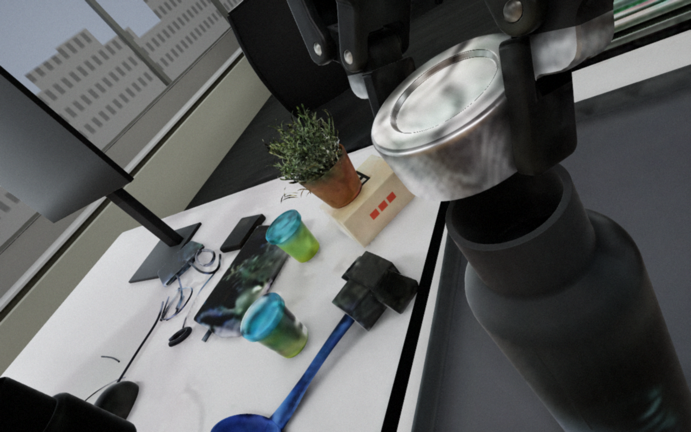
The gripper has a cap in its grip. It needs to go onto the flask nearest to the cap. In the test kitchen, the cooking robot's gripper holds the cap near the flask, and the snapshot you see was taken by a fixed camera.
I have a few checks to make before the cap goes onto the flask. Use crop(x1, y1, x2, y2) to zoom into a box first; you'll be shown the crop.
crop(320, 0, 640, 320)
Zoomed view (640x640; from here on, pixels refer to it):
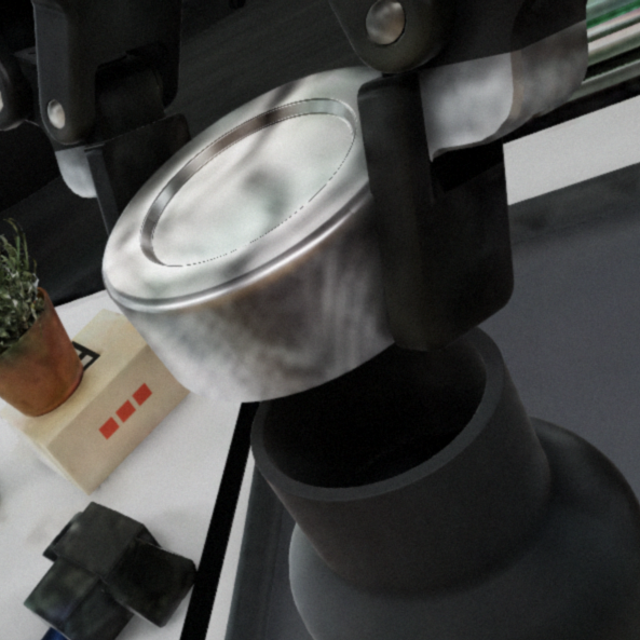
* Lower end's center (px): x=303, y=282
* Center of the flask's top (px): x=366, y=400
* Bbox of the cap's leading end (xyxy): [166, 170, 472, 404]
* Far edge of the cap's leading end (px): x=265, y=215
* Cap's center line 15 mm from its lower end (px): x=264, y=218
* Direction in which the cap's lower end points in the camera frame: [0.60, 0.61, 0.52]
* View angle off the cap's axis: 56°
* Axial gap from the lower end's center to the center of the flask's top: 28.1 mm
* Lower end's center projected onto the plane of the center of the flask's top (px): x=363, y=389
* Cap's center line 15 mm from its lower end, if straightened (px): x=266, y=215
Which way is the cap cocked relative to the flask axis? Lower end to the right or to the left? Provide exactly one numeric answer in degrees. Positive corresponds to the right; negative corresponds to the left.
2
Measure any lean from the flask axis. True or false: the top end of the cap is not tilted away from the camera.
True
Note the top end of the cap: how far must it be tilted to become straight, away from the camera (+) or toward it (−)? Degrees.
2°
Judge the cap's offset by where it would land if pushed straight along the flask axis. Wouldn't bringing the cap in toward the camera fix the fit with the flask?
Yes
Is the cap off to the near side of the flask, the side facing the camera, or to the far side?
far
